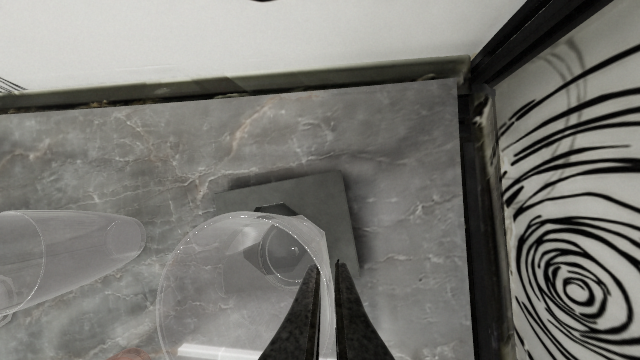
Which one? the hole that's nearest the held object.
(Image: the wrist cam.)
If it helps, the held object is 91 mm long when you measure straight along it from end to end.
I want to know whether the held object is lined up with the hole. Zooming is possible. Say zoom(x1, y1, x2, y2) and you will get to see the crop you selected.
zoom(200, 130, 410, 340)
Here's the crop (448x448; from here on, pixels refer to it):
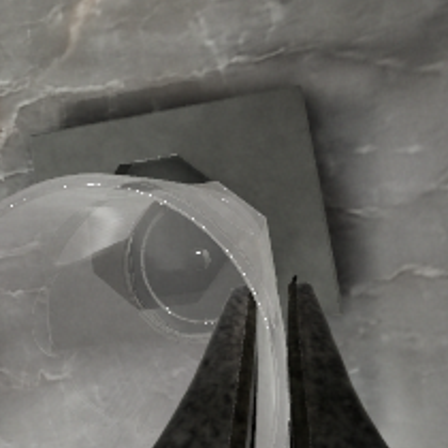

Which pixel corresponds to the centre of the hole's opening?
(157, 231)

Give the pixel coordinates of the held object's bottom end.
(200, 258)

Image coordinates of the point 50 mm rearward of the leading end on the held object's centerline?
(157, 302)

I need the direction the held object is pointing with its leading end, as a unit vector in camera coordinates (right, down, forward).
[0.12, 0.10, 0.99]

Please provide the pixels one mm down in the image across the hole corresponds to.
2.3

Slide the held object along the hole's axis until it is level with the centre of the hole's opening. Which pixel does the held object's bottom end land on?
(201, 257)

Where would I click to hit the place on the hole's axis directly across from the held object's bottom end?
(156, 232)

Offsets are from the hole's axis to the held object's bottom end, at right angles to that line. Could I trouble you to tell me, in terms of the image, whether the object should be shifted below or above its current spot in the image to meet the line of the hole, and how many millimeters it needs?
Above, 10.5 mm

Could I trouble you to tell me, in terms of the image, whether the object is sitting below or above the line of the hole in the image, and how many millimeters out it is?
Below, 10.5 mm

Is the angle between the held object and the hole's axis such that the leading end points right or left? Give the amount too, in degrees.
0°
